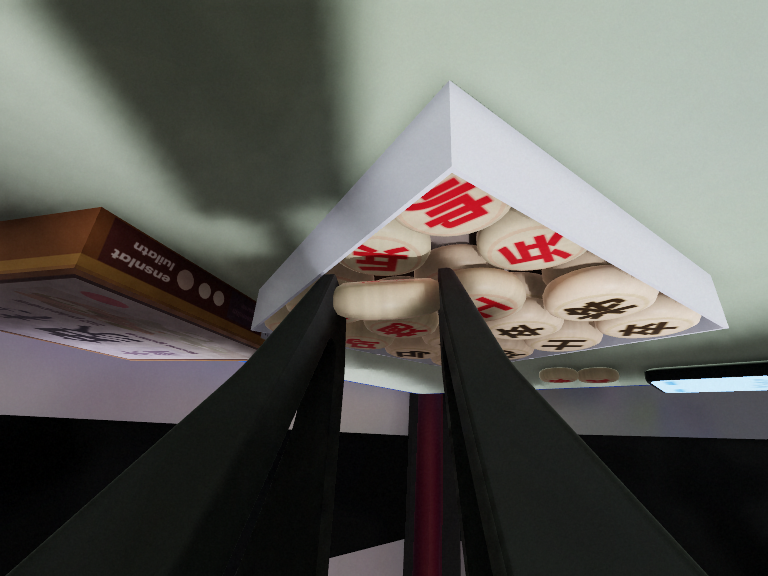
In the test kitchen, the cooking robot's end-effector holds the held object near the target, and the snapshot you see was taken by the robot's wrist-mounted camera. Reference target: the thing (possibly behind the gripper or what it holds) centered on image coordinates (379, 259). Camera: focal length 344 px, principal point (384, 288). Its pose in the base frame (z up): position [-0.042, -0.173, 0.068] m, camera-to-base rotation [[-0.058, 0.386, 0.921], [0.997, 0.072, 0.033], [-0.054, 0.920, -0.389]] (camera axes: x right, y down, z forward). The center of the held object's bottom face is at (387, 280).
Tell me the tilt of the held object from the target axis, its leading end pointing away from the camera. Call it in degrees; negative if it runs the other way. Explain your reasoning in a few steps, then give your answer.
If it were straight, the held object would be seen about 66° from end-on
It's seen about 91° from end-on
Its rear end leans 91 - 66 = 25° away from the camera, so its leading end points toward the camera
Answer: -25

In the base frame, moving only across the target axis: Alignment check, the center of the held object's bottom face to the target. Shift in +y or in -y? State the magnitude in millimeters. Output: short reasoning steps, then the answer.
Move right ≈ -2.2 mm, along [-0.03, 1.00, 0.00]
Move away from the camera ≈ 4.5 mm, along [1.00, 0.03, 0.00]
y: -2.2 × 1.0 + 4.5 × 0.03 = -2.1 mm
Answer: 2.1 mm -y

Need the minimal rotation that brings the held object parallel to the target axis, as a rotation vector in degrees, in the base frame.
[8, -25, 0]

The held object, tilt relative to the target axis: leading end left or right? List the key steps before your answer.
Leading end at (387, 280)
10 mm back along its center line: (389, 321)
If it were straight, that would be at (384, 320)
The difference has a component of 4.9 px right
At about 4.23 px/mm, that's 4.9 / 4.23 = 1.2 mm
Its rear end leans asin(1.2 / 10) = 7° that way, so its leading end points left
Answer: left

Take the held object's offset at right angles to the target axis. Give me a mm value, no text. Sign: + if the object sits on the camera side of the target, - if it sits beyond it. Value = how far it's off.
4.5

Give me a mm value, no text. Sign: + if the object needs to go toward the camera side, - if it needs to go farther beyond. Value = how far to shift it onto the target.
-4.5

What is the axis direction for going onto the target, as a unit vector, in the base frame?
[0.00, 0.00, -1.00]
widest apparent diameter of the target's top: 95 px
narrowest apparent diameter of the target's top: 44 px
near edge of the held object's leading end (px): (391, 281)
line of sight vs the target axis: 62°
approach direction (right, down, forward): [0.05, -0.92, 0.39]
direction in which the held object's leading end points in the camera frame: [-0.06, -1.00, -0.04]
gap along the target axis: 8.1 mm
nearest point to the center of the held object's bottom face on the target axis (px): (377, 287)
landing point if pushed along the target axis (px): (388, 251)
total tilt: 26°
